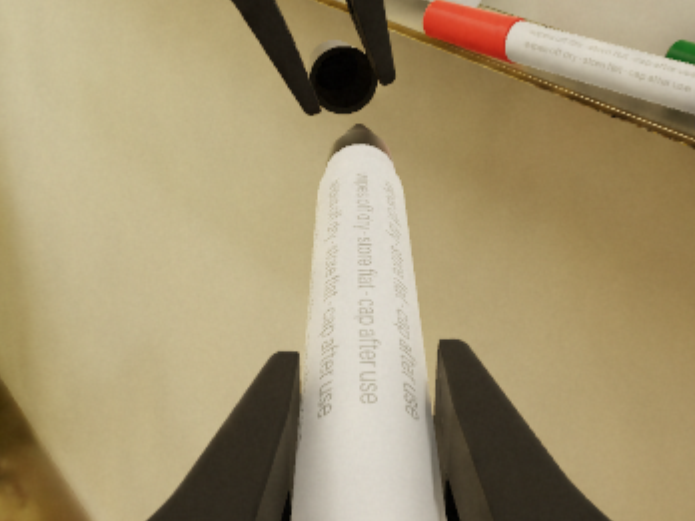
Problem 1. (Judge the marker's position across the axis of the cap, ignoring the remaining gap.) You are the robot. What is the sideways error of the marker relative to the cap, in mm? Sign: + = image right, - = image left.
+1 mm
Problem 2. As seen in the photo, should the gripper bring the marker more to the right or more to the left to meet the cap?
It should bring it more to the left.
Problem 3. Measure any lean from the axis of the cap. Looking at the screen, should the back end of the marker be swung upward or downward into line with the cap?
upward
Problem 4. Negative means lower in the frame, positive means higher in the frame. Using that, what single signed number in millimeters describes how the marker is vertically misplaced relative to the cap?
-7 mm
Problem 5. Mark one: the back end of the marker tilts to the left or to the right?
left
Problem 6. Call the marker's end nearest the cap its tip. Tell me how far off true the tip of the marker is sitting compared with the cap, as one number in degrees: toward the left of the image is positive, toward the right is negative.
-4°
